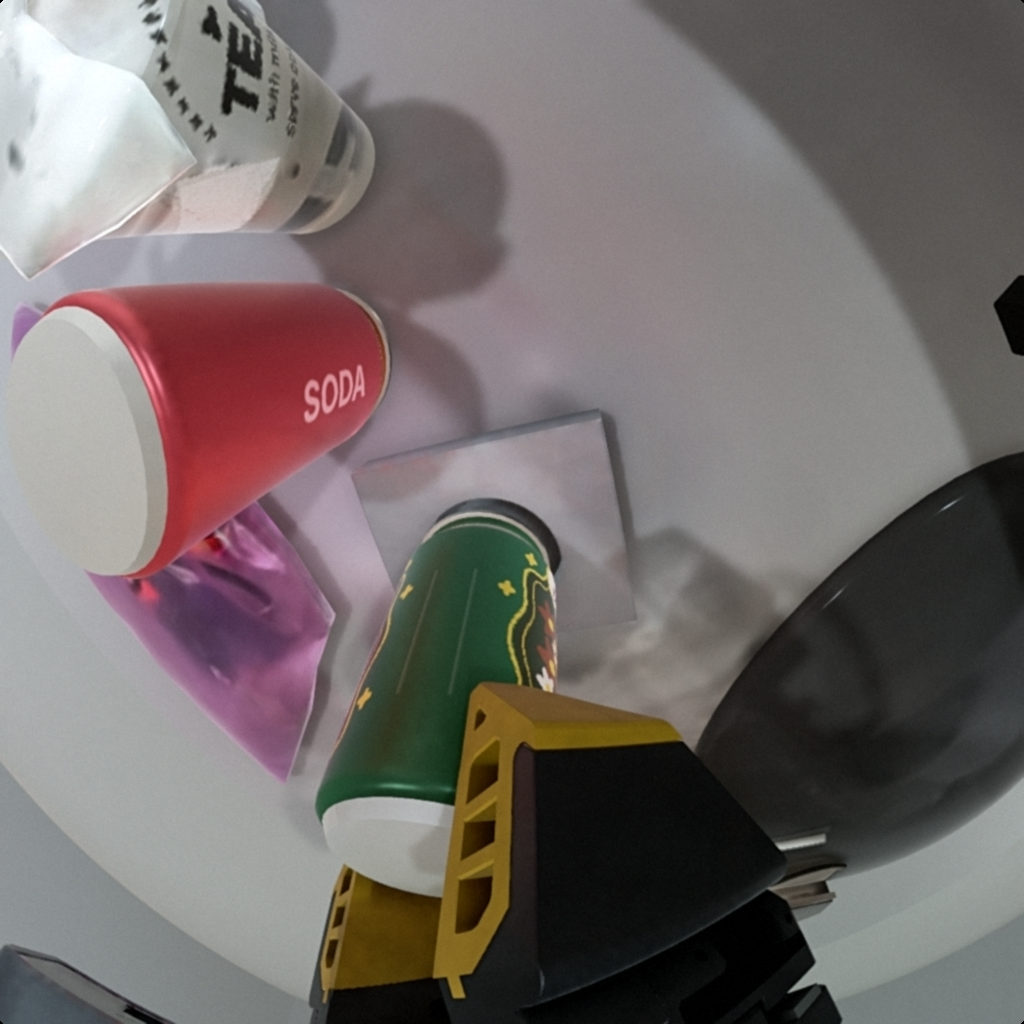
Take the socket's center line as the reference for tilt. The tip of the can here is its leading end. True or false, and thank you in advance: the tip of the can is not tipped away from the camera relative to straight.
True

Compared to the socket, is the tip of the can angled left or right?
Left.

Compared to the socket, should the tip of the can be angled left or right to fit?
Right.

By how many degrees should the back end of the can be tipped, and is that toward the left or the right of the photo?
4.5°, toward the left.

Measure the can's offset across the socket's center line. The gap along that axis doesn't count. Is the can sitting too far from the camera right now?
Yes

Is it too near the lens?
No

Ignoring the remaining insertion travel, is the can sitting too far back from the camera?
Yes.

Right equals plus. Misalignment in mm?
-2.4 mm

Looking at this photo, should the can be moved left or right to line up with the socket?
It should be moved right.
